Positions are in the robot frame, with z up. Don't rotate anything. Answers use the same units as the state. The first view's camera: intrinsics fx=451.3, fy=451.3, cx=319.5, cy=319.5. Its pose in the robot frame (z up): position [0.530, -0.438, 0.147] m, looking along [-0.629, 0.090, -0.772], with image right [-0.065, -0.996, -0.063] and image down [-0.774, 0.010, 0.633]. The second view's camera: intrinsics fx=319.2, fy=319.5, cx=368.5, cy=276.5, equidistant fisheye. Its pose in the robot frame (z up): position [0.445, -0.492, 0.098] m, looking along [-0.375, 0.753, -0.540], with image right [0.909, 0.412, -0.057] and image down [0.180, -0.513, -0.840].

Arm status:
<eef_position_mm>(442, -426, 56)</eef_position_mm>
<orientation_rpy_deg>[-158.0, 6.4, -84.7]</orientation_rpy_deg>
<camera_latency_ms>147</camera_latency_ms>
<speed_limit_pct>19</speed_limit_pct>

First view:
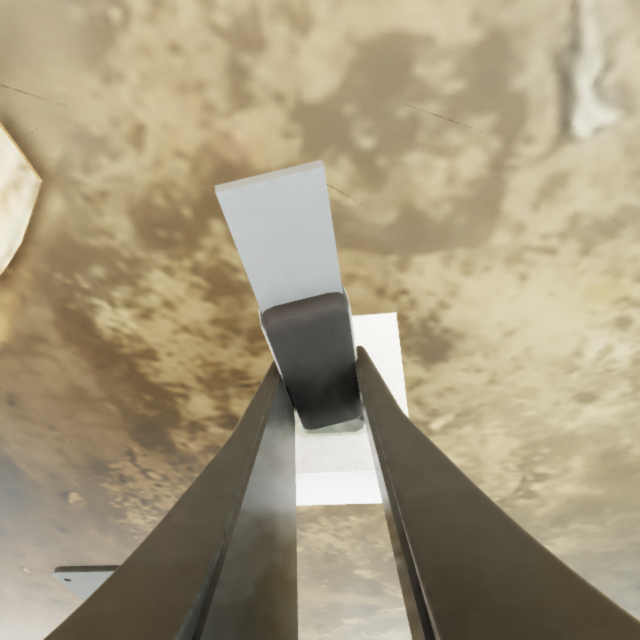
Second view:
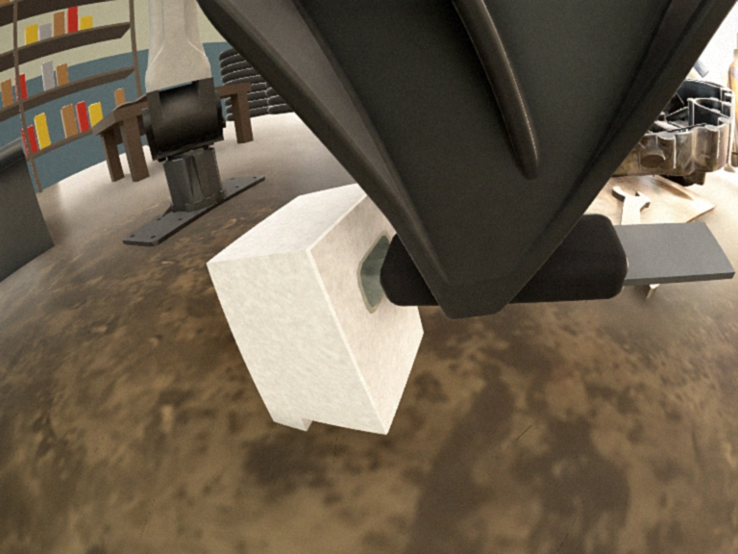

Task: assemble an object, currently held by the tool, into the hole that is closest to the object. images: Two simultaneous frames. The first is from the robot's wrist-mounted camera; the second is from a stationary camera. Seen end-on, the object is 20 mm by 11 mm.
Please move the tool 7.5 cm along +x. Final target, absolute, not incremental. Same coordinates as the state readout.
(517, -426, 56)

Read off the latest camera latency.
147 ms
